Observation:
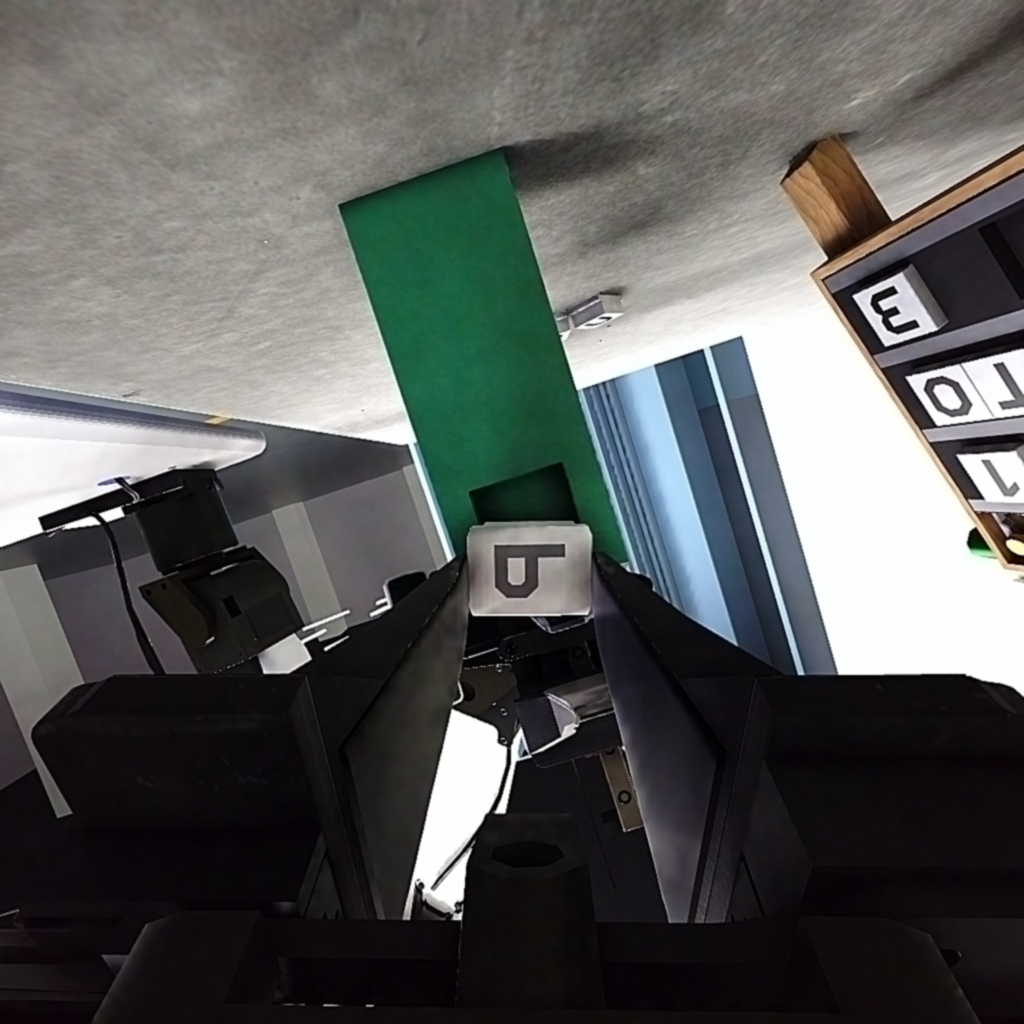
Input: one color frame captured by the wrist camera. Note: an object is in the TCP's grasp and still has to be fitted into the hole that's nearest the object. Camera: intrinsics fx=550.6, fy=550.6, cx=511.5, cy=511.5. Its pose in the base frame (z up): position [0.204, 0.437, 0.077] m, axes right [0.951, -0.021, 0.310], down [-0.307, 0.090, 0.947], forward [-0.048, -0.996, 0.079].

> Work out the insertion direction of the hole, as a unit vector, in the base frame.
[0.00, -1.00, 0.00]

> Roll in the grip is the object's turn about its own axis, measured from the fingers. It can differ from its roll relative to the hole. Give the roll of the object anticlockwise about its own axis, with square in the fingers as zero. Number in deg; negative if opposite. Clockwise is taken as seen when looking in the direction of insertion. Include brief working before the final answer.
Across its leading end, its midline runs from [485, 563] to [574, 562]
Square in the fingers, that would run from [485, 563] to [574, 562]
So it's rolled about 0°
Final answer: 0

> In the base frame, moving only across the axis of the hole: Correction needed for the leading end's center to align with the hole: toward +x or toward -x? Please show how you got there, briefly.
Move to the right ≈ 0.0 mm, along [0.95, 0.00, 0.31]
Move toward the bottom of the picture ≈ -10.4 mm, along [-0.31, 0.00, 0.95]
x: 0.0 × 0.95 + -10.4 × -0.31 = 3.2 mm
Final answer: +x

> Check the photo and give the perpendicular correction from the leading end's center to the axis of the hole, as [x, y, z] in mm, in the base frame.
[3.2, 0.0, -9.9]

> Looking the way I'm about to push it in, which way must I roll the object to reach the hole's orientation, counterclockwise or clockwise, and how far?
Counterclockwise, 17°.

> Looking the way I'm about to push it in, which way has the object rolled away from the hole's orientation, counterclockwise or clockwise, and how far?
Clockwise, 17°.

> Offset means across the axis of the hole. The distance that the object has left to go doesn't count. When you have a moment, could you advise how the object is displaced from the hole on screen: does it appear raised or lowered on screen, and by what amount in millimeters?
Lowered, 10.4 mm

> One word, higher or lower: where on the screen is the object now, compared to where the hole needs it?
lower

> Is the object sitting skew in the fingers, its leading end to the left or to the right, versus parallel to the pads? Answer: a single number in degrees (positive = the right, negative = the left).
0
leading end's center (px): [529, 563]
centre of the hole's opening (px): [529, 521]
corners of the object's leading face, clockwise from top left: [484, 521], [573, 520], [574, 603], [486, 604]
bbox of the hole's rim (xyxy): [468, 461, 591, 580]
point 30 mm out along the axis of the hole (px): [531, 537]
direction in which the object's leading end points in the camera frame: [0.03, -0.09, 1.00]

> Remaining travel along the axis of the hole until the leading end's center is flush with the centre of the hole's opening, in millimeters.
Hard to tell from nearly end-on: about 0 to 9 mm. A look from the side would settle it.
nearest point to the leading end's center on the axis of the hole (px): [529, 523]
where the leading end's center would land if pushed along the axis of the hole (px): [529, 560]
